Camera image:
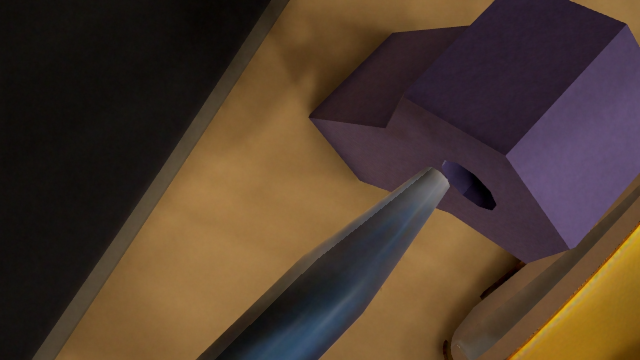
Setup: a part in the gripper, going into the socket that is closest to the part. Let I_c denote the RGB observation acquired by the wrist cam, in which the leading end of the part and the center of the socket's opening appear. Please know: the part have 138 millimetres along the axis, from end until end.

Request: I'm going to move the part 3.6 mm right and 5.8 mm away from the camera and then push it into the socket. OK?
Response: Not yet. Tilt the part's rear end 7° away from the camera, pivoting on its leading end. Then make that move, and slide it straight in.
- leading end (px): [437, 177]
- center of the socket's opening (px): [468, 185]
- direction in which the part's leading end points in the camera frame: [0.67, -0.67, 0.32]
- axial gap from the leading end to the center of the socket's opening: 4.0 mm
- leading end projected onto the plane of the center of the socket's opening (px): [458, 155]
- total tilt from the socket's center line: 7°
